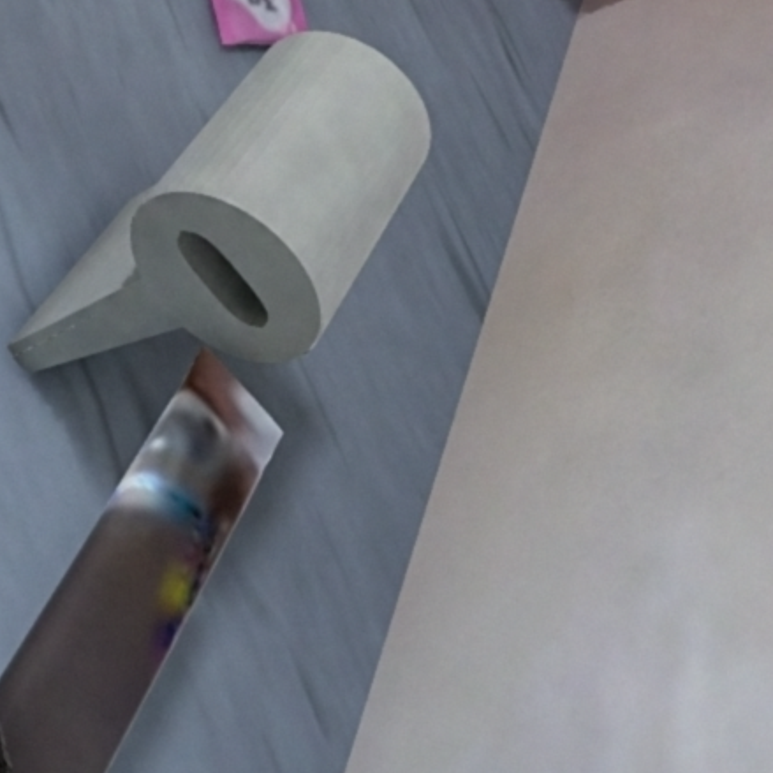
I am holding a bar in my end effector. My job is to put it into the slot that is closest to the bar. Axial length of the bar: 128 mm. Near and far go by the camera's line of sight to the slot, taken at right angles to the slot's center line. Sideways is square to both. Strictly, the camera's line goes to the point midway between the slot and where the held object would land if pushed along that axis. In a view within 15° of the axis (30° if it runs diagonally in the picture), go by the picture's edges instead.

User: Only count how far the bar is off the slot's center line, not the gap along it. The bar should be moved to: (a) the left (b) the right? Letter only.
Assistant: a
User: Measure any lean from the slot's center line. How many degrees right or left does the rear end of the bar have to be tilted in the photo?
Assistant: 2° left.
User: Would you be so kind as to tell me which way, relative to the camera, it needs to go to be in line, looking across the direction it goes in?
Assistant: Toward the camera
